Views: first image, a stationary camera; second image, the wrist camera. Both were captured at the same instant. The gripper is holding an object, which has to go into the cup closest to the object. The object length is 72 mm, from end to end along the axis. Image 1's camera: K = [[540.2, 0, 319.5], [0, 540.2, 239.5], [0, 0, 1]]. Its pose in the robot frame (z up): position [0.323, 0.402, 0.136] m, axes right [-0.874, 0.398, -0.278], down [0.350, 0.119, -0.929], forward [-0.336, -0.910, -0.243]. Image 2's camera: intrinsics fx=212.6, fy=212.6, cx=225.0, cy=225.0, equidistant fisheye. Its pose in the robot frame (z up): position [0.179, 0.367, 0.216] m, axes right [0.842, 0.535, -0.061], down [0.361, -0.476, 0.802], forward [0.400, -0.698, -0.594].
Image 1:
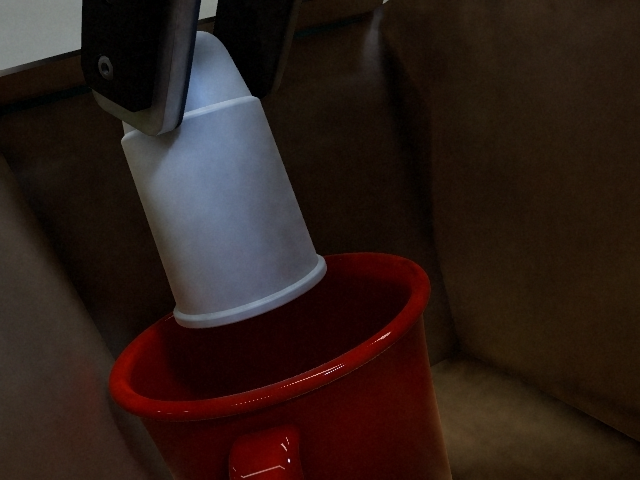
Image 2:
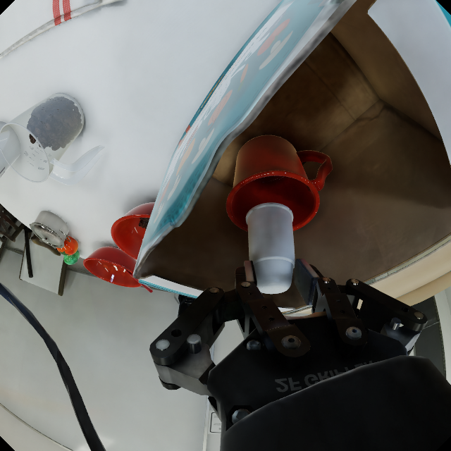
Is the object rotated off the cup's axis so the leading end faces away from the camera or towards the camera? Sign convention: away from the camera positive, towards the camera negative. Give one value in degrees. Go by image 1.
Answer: -1
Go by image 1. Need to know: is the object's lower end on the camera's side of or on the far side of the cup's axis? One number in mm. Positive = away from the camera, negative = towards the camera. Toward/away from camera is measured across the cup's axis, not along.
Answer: 7.0
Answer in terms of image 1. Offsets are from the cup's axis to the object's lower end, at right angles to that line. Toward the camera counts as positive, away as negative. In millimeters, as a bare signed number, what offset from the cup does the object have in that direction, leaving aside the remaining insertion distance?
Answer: -7.0
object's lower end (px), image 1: (253, 294)
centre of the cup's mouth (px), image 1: (268, 312)
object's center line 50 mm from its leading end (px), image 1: (194, 126)
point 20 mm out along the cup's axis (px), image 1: (246, 246)
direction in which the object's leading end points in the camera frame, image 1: [0.29, 0.93, 0.22]
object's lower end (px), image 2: (269, 217)
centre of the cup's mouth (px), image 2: (273, 209)
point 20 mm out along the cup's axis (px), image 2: (275, 226)
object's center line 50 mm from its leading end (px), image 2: (272, 265)
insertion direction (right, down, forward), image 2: [0.06, -0.80, 0.59]
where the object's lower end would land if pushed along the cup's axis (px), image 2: (269, 213)
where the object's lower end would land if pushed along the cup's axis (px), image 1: (258, 307)
